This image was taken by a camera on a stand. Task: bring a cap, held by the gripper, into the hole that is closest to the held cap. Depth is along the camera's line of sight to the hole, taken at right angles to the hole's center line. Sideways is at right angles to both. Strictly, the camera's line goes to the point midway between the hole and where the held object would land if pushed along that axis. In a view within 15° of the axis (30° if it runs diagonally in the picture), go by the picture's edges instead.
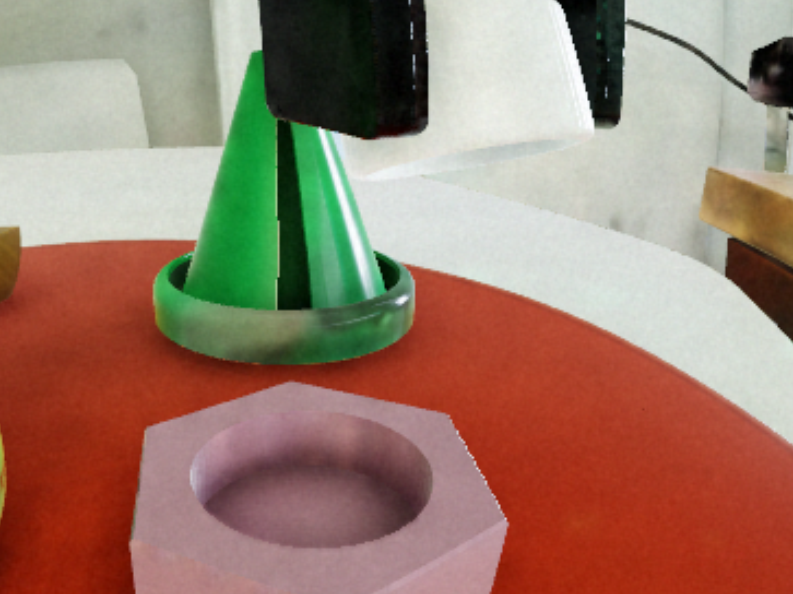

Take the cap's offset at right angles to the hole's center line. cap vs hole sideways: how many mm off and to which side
18 mm, right

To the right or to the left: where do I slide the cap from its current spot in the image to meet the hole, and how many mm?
To the left, 18 mm

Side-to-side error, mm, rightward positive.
18 mm

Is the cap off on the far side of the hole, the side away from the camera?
Yes

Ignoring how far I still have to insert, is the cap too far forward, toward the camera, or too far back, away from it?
It's too far back.

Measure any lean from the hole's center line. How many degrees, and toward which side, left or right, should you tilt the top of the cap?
12.6 degrees, right

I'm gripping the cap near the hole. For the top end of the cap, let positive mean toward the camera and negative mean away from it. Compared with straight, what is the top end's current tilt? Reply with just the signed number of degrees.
-14.4

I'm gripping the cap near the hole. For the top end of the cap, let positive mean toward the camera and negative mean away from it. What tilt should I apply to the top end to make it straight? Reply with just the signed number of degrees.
14.4
